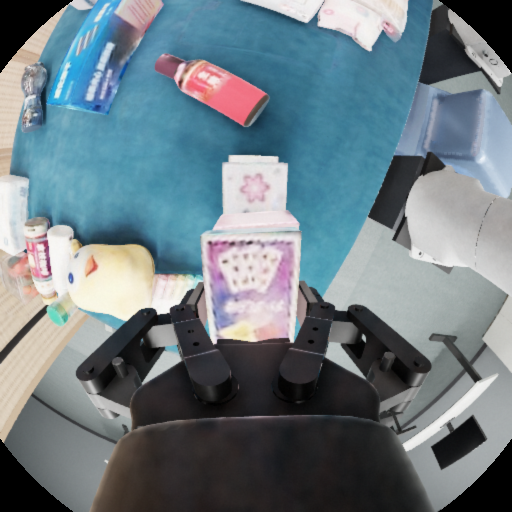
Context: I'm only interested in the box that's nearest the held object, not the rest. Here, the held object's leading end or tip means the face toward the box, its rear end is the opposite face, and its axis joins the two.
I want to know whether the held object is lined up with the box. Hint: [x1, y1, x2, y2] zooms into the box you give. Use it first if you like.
[140, 160, 340, 360]
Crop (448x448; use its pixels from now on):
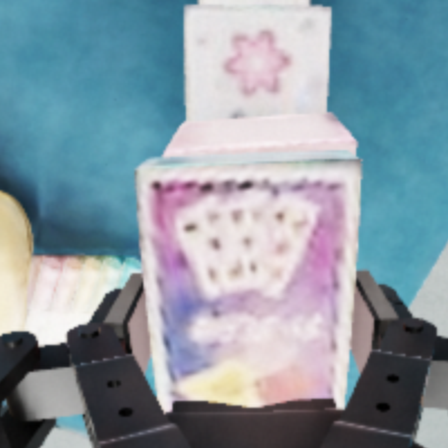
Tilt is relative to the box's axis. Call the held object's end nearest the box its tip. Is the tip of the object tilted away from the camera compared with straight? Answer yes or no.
yes
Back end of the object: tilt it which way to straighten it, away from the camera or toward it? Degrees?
Away from the camera, 7.6°
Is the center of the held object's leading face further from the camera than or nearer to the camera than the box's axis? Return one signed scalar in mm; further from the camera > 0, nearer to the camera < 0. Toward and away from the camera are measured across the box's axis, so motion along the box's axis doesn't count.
-3.0
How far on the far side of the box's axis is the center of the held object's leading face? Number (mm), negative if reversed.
-3.0
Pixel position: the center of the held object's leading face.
(249, 294)
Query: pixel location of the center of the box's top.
(254, 275)
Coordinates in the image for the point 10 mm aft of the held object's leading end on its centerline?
(249, 307)
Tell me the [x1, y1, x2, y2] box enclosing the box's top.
[151, 141, 358, 377]
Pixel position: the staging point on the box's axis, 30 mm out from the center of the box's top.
(256, 323)
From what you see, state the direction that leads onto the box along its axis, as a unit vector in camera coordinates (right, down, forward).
[-0.03, -0.39, 0.92]
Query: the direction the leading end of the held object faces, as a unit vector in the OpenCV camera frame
[-0.03, -0.26, 0.96]
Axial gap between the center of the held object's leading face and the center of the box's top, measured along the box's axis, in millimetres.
17.6 mm
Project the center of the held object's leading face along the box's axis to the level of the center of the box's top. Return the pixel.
(248, 268)
